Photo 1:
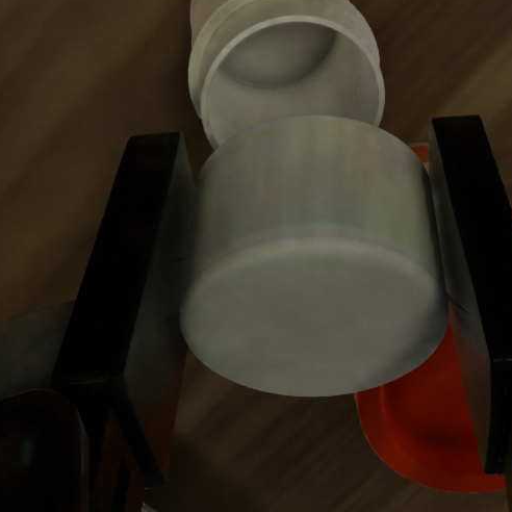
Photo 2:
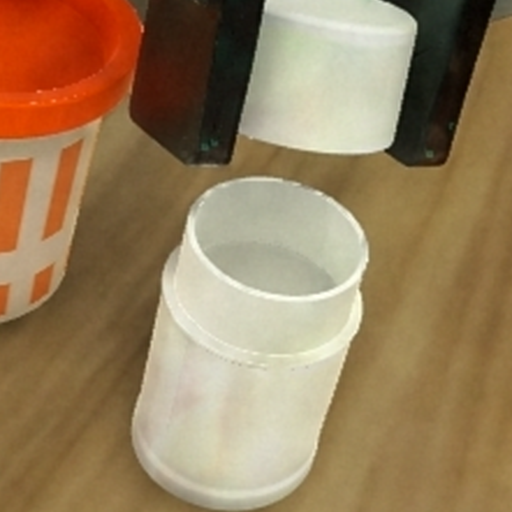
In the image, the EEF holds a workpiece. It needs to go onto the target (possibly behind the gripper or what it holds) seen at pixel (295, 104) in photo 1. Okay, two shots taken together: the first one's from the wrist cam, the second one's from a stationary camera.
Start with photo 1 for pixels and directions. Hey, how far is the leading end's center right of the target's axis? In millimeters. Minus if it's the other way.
-2

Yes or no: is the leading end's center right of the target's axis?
No

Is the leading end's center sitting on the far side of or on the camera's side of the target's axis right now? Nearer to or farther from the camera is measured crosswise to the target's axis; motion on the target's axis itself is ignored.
Far side
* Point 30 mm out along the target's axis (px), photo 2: (318, 83)
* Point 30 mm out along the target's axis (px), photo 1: (328, 208)
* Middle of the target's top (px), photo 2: (278, 234)
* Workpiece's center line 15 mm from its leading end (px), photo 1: (314, 295)

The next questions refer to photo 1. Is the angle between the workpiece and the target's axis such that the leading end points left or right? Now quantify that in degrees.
12° right

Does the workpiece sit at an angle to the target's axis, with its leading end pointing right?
Yes
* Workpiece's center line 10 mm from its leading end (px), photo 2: (304, 58)
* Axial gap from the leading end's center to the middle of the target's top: 19 mm

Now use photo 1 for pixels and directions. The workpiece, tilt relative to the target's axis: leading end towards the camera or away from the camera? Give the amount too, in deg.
16° towards

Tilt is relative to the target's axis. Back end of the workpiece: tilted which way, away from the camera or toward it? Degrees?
Away from the camera, 16°
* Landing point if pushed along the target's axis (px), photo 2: (267, 212)
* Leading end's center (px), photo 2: (291, 119)
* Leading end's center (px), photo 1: (312, 199)
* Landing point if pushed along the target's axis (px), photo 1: (294, 136)
